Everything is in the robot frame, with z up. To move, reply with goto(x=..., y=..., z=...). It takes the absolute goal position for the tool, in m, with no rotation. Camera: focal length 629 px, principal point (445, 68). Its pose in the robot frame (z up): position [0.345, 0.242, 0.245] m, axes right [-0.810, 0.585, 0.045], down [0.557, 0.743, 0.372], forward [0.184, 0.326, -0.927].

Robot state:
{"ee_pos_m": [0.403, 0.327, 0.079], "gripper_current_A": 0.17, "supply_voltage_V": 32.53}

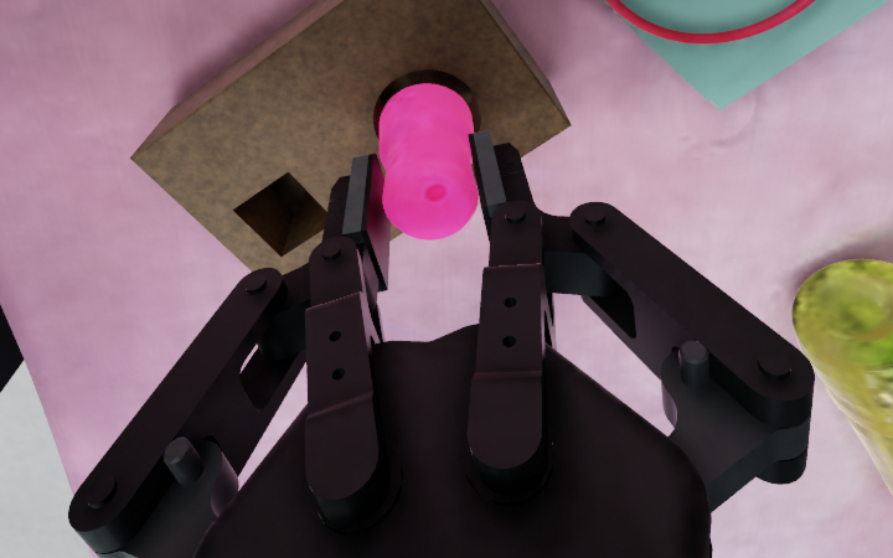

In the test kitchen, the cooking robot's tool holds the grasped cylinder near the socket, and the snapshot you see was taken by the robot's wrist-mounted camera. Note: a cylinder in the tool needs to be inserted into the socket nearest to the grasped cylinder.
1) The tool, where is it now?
[0.403, 0.327, 0.079]

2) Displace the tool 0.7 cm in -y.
goto(x=0.403, y=0.320, z=0.079)

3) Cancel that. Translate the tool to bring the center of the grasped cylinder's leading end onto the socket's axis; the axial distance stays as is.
goto(x=0.403, y=0.327, z=0.079)
